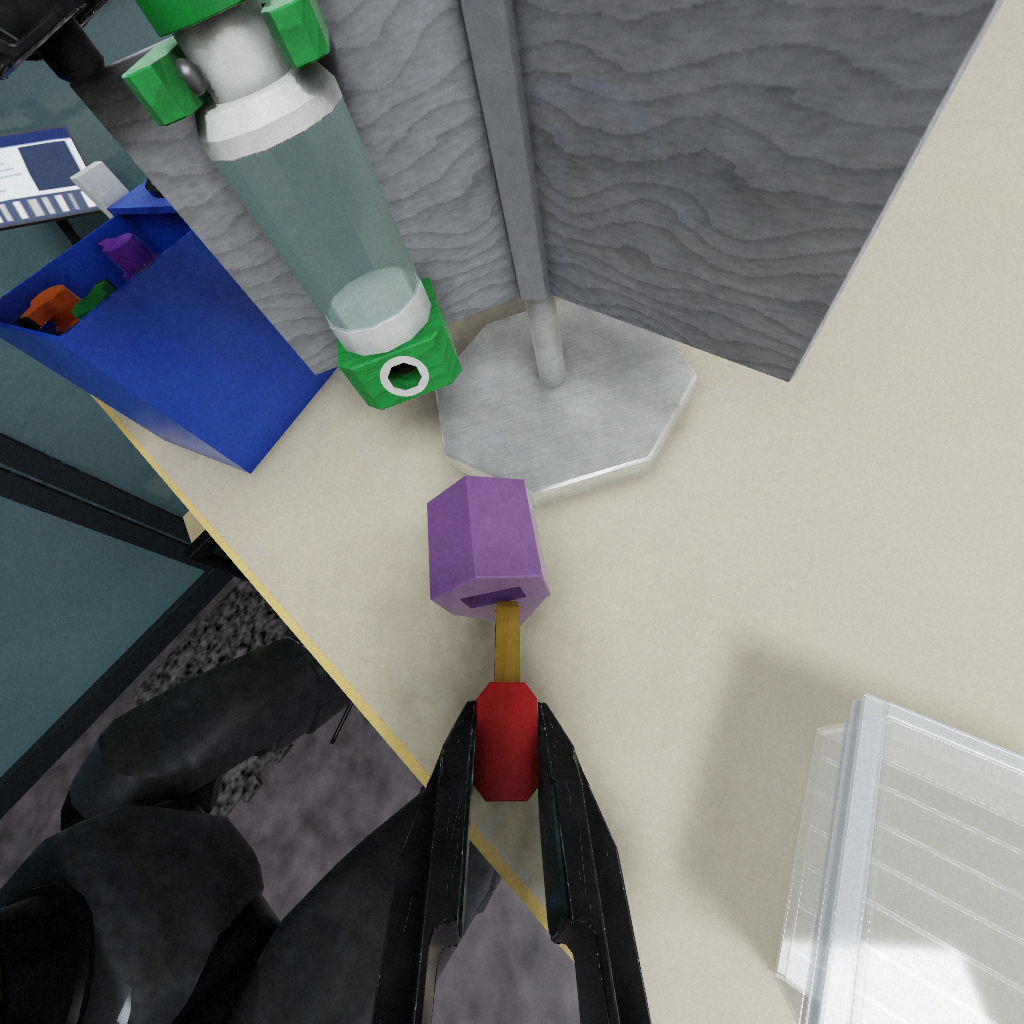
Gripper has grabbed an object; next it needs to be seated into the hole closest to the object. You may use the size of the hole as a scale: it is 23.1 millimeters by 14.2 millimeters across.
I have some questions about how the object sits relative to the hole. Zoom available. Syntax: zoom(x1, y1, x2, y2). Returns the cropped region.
zoom(380, 550, 630, 800)
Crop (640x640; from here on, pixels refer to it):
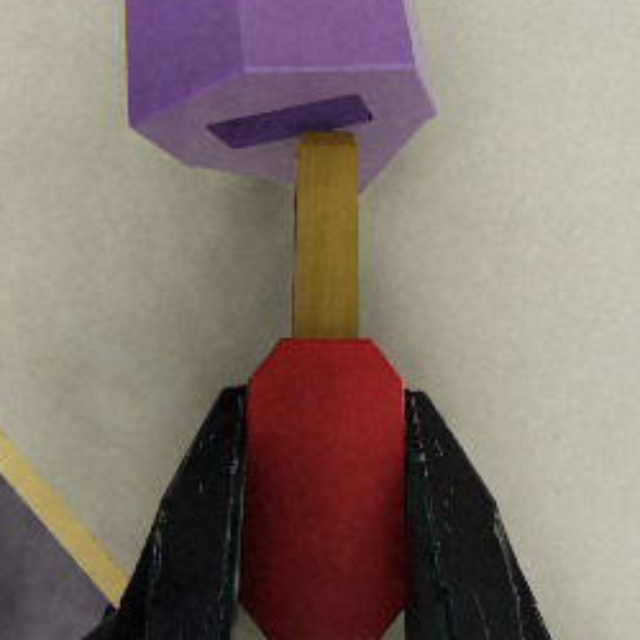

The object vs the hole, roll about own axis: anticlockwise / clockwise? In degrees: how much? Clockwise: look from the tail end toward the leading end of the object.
15.5 degrees clockwise

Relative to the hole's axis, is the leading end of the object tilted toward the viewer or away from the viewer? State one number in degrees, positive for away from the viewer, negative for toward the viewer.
-0.2

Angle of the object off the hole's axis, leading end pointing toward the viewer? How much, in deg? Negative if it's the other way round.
0.2

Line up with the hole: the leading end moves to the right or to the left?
Left

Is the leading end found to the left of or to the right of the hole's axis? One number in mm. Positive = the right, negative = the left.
4.9

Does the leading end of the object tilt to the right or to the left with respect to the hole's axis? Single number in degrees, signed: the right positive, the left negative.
8.3

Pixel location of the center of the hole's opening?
[292, 122]

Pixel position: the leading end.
[326, 132]

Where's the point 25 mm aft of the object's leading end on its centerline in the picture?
[325, 313]

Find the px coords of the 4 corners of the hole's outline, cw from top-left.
[202, 125], [357, 92], [375, 120], [232, 149]

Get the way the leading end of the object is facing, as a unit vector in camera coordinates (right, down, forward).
[0.00, -0.87, 0.50]

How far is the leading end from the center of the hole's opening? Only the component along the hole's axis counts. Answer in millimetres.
2.2 mm

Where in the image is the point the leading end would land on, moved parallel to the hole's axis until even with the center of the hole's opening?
[324, 117]
